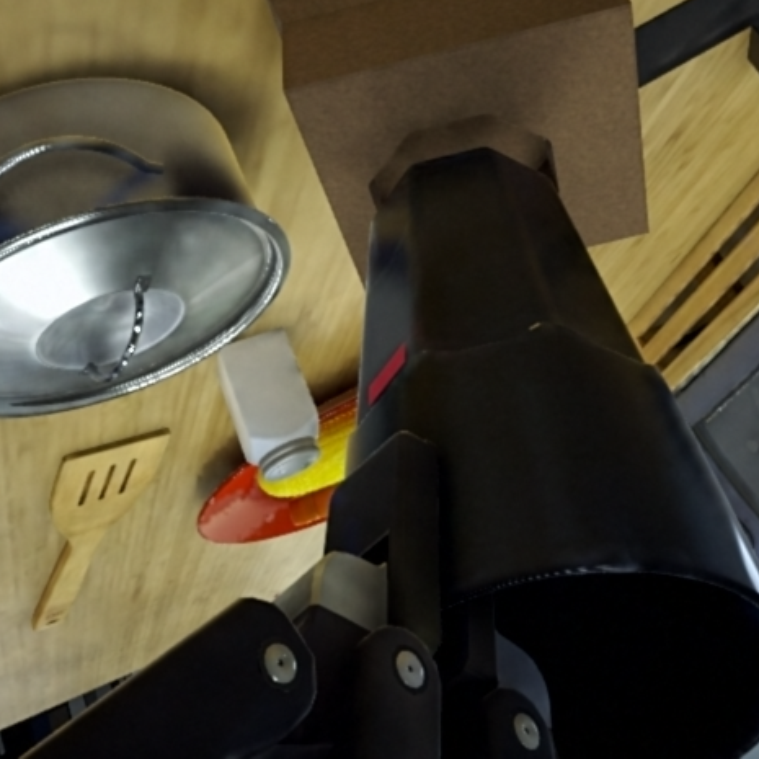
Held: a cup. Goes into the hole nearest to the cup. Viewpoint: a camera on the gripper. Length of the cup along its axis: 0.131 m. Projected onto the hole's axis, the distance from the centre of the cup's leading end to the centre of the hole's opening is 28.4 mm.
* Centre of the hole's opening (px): x=465, y=189
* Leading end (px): x=467, y=226
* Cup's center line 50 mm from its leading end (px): x=493, y=353
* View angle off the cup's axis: 37°
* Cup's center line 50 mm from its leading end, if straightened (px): x=500, y=376
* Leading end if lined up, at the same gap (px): x=481, y=257
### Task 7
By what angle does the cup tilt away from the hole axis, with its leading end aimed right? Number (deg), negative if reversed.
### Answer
0
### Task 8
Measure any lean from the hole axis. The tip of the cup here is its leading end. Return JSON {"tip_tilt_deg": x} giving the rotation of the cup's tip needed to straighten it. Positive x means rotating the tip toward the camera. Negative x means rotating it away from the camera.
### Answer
{"tip_tilt_deg": 10}
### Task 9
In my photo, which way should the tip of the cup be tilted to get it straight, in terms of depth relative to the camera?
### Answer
Toward the camera
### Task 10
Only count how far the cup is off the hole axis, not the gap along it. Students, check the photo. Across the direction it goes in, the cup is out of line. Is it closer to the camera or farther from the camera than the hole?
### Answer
Closer
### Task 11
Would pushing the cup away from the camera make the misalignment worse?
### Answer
No
